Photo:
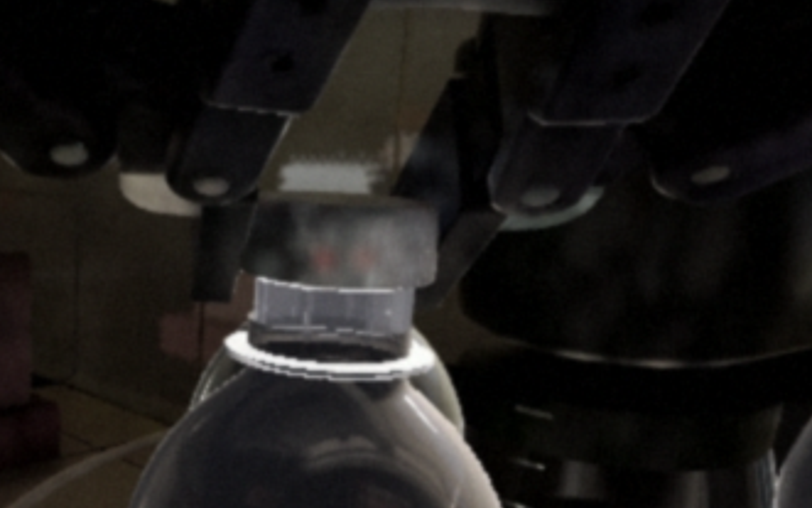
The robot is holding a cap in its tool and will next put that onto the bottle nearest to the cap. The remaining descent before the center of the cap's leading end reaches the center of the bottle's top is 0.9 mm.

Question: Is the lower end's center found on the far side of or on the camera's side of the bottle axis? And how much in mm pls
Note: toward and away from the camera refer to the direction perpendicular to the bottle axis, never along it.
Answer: Can't tell exactly from this view: probably between 3 mm to the camera's side and 9 mm to the far side. A closer look or another angle would help.

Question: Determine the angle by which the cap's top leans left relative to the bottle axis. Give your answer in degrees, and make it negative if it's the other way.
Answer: -1

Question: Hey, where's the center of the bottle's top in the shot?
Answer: (332, 278)

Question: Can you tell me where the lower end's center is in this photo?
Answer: (332, 272)

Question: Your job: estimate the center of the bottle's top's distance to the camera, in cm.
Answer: 15.1 cm

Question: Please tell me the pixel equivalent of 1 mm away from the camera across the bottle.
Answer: 0.9

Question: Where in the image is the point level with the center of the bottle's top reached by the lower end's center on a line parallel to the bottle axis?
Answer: (332, 278)
